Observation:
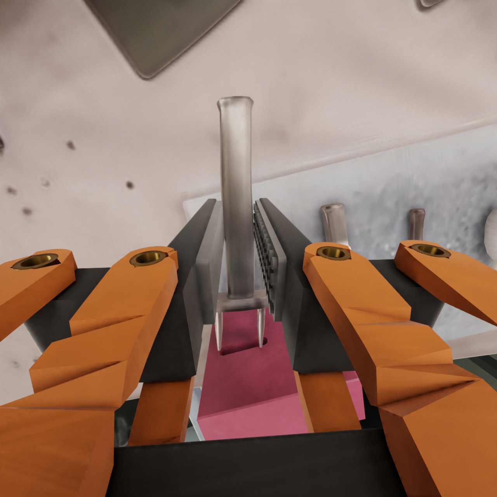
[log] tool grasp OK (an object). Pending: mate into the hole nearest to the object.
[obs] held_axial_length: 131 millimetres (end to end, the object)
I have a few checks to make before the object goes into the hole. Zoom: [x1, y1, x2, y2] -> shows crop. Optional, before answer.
[80, 150, 370, 440]
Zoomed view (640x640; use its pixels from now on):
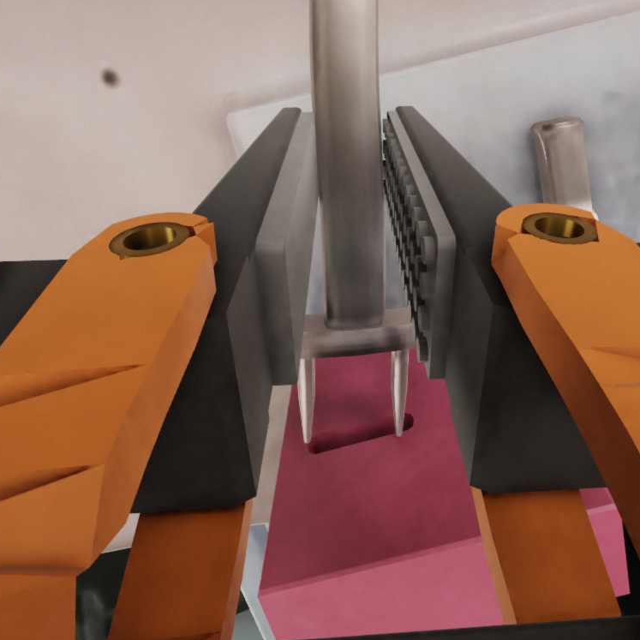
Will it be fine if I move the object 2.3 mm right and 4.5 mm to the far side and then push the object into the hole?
Not yet. Swing the object's rear end 13.1° left and 2.6° to the near side, pivoting on its leading end. Then make that move, and push it straight in.
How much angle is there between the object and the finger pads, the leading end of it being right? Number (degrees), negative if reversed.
0.3
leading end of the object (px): [353, 438]
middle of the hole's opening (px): [360, 433]
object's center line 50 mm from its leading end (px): [347, 257]
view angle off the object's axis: 53.6°
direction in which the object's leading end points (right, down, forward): [0.02, 0.98, 0.20]
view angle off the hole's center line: 50.2°
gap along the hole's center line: 3.0 mm
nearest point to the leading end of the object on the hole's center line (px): [358, 424]
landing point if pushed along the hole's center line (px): [356, 447]
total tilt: 13.4°
